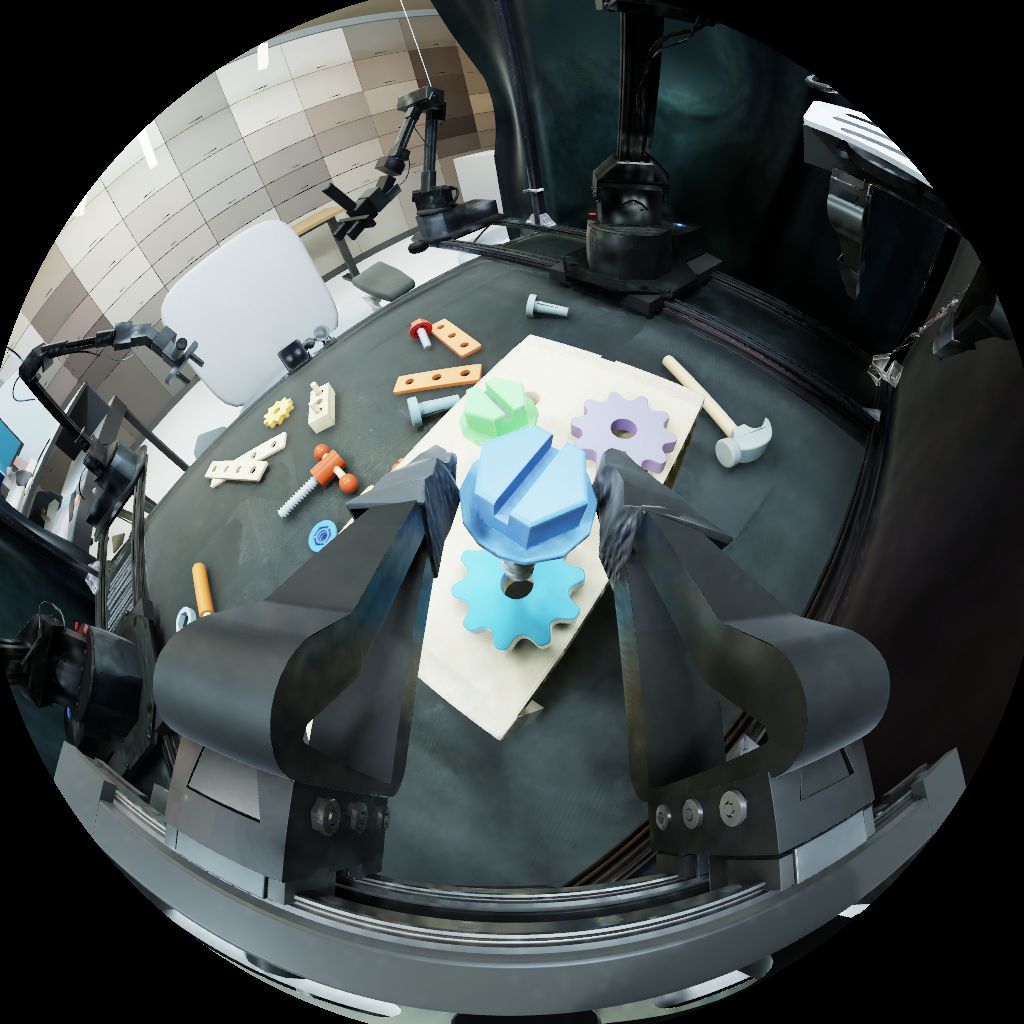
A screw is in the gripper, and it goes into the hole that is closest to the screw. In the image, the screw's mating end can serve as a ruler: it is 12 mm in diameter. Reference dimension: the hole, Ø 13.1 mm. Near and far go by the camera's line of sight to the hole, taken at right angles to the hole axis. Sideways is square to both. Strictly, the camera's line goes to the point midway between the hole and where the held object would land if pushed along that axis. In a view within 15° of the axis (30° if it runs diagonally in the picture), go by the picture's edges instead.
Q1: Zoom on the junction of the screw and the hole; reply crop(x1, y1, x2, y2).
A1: crop(430, 500, 570, 640)
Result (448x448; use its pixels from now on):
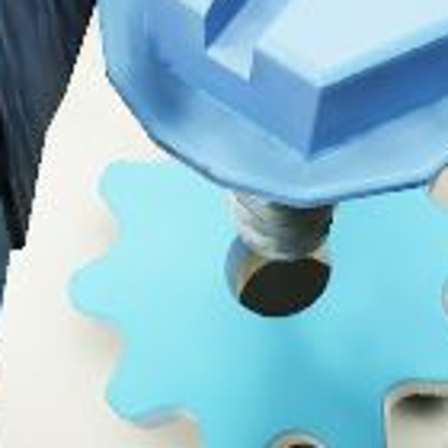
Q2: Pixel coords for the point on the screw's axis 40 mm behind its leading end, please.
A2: (314, 44)
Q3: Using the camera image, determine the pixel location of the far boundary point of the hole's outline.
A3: (258, 219)
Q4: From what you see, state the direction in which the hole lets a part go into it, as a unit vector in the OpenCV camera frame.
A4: [0.15, 0.48, 0.86]
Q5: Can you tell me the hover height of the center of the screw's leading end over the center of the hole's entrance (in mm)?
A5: 14.3 mm
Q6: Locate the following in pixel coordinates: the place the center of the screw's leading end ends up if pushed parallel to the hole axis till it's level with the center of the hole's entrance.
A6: (299, 256)
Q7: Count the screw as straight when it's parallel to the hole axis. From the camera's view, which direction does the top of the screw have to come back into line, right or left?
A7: Left
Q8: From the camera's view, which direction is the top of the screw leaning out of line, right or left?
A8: Right
